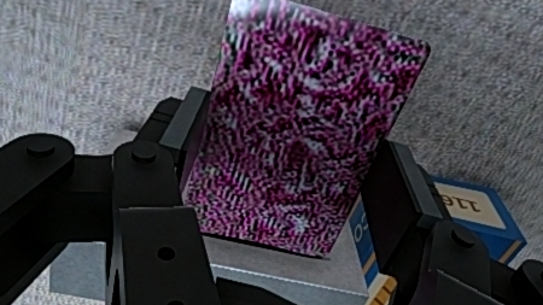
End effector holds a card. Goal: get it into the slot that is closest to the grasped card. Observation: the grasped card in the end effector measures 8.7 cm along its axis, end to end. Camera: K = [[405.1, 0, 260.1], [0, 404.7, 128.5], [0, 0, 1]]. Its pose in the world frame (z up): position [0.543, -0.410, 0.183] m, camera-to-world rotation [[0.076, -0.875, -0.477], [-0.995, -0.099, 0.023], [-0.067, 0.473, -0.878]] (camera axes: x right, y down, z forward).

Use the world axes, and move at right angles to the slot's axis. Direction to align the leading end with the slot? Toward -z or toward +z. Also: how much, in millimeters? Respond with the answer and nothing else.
-z, 7.8 mm
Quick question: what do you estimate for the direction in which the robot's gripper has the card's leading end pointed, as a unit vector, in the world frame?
[-0.98, 0.19, 0.00]
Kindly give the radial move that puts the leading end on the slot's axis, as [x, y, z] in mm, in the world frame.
[-0.2, -0.8, -7.8]
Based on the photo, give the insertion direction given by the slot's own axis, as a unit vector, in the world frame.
[-0.98, 0.20, 0.00]
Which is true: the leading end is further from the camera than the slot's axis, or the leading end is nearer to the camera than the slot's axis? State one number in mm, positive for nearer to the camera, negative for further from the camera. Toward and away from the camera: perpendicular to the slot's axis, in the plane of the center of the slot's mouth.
7.8
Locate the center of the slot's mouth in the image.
(253, 243)
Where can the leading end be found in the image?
(255, 242)
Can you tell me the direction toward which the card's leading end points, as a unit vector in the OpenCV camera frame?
[-0.26, 0.84, 0.47]
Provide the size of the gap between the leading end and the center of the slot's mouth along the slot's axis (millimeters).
7.9 mm
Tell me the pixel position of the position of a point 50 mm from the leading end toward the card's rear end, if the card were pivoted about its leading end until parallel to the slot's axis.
(297, 130)
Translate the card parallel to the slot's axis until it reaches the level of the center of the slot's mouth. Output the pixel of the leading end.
(249, 257)
